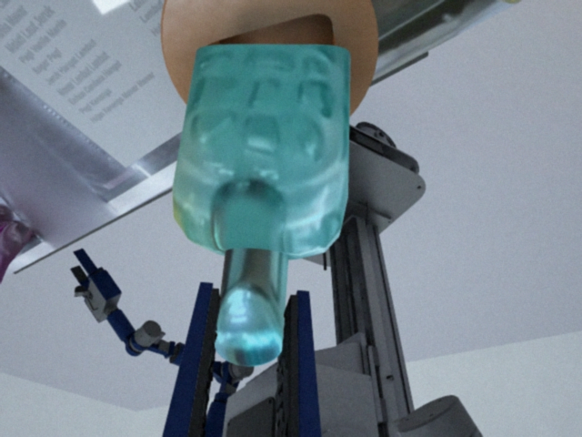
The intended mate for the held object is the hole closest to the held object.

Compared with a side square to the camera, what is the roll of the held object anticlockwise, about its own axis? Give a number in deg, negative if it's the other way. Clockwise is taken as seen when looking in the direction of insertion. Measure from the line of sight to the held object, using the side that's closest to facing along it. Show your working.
Across its leading end, its midline runs from (203, 67) to (348, 68)
Square to the camera, that would run from (201, 57) to (346, 77)
So it's rolled about 10° anticlockwise
=> +10

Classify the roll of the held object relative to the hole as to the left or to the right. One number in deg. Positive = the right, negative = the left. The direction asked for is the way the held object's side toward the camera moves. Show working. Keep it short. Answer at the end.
Across its leading end, its midline runs from (203, 67) to (348, 68)
Matched to the hole, that would run from (209, 77) to (348, 56)
So it's rolled about 12° to the right
=> +12

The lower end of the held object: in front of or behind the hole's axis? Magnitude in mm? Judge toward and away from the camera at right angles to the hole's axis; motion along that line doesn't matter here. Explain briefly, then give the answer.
Leading end at (274, 67), hole at (270, 62)
Gap along the axis ≈ 24.4 mm
Pushed straight in, it lands at (277, 44)
Its miss has a component of 19.6 px toward the viewer
Scale that way ≈ 2.2 px/mm
Offset = 19.6 / 2.2 = 8.9 mm
=> In front, 8.9 mm

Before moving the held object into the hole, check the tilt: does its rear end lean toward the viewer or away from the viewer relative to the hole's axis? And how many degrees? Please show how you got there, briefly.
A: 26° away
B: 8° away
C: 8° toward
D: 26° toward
If it were straight, the held object would be seen about 24° from end-on
It's seen about 50° from end-on
Its rear end leans 50 - 24 = 26° away from the viewer, so its leading end points toward the viewer
=> A

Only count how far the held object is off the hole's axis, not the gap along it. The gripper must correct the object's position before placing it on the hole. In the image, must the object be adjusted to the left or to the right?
To the left

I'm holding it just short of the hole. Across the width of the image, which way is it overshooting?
To the right.

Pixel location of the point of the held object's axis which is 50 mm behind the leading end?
(264, 181)

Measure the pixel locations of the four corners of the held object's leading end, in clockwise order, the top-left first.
(192, 41), (351, 41), (345, 90), (213, 88)

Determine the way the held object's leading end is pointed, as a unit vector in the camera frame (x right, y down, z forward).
[0.06, -0.96, 0.29]

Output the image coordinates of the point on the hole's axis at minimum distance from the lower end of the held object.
(266, 87)

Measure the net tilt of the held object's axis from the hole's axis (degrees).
26°
